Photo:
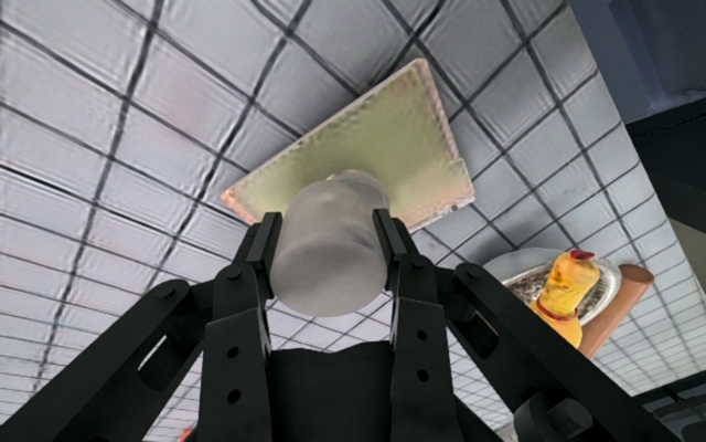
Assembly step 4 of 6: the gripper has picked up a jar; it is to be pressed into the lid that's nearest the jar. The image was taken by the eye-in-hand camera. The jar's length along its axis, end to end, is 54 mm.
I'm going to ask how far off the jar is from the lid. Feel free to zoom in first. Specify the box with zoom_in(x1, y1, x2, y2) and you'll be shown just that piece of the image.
zoom_in(240, 110, 430, 300)
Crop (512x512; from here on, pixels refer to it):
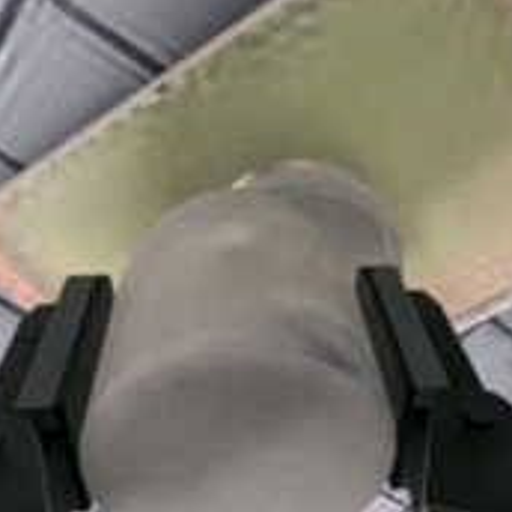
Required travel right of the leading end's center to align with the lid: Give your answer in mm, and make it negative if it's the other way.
14.7
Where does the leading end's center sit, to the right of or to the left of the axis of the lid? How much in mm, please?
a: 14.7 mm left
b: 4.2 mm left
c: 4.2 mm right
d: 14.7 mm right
a
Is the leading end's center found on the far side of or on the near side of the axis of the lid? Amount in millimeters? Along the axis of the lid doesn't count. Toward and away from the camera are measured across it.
4.0 mm to the near side
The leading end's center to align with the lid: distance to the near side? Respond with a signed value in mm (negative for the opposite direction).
-4.0
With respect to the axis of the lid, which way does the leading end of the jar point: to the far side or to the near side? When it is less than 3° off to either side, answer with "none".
none
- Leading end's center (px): (236, 277)
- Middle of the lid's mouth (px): (303, 278)
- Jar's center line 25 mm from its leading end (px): (238, 349)
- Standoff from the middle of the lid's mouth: 2.3 mm
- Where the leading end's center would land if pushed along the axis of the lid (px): (236, 271)
